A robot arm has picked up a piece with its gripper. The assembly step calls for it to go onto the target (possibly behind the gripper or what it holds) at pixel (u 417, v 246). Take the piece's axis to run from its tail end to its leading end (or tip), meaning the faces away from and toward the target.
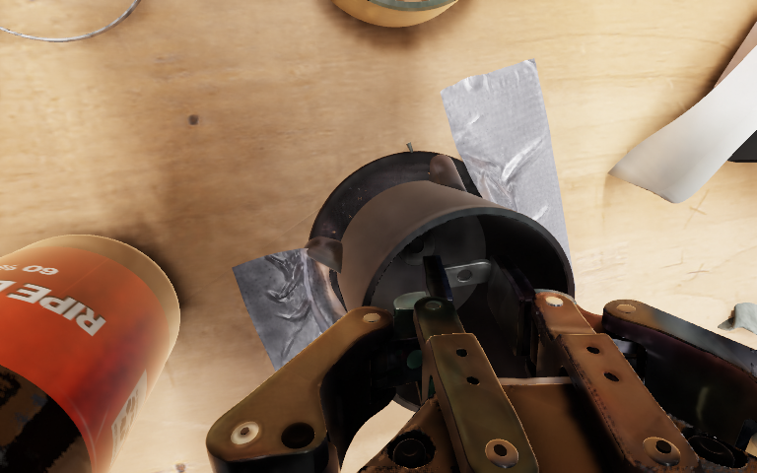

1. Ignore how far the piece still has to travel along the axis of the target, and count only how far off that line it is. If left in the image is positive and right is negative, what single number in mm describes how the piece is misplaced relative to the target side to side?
-9.1 mm
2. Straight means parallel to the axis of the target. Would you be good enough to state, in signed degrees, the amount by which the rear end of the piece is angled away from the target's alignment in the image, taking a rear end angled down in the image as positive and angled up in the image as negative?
+14°
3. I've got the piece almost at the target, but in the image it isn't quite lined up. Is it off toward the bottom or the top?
bottom
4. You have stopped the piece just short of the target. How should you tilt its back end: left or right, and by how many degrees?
Right, 12°
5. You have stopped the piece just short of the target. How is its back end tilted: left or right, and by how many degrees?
Left, 12°
